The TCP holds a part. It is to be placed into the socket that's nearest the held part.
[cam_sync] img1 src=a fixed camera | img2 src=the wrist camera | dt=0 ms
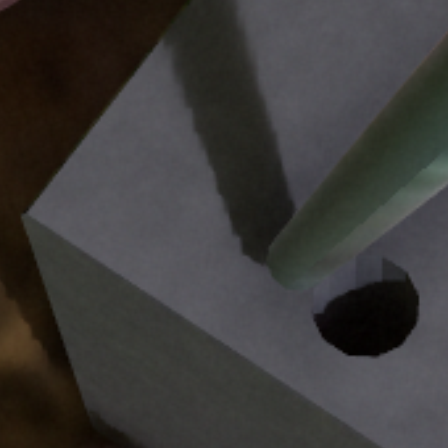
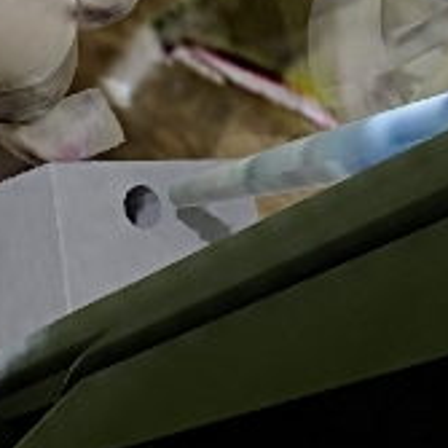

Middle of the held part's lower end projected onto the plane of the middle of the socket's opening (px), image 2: [166, 199]
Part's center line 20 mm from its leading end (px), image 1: [405, 160]
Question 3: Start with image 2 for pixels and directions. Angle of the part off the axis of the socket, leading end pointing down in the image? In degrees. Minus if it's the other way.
-2
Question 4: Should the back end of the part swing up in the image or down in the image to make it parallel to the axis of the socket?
Up
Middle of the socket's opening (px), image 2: [142, 207]
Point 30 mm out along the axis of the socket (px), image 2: [279, 160]
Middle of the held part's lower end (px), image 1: [296, 260]
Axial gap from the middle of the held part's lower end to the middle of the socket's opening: 3.4 mm
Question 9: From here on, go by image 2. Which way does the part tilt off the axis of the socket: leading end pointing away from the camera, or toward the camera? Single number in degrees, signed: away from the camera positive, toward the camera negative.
+17
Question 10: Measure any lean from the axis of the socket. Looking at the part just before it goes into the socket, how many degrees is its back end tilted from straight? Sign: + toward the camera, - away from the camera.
+17°
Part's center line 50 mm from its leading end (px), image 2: [333, 158]
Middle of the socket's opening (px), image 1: [365, 305]
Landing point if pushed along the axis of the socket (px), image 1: [297, 280]
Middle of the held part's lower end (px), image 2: [181, 194]
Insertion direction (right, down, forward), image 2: [-0.66, 0.24, 0.71]
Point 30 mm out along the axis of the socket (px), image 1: [368, 102]
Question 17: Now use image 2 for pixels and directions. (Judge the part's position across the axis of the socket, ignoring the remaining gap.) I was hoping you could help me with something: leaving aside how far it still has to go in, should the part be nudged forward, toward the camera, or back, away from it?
forward
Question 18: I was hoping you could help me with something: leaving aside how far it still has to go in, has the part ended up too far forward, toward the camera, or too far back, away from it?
back
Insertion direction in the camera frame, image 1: [-0.01, 0.39, 0.92]
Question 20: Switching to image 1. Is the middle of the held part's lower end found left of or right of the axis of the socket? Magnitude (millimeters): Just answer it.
Left, 3.9 mm
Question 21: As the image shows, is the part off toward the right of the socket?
No
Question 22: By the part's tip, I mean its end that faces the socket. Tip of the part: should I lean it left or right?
Right.
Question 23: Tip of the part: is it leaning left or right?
Left.
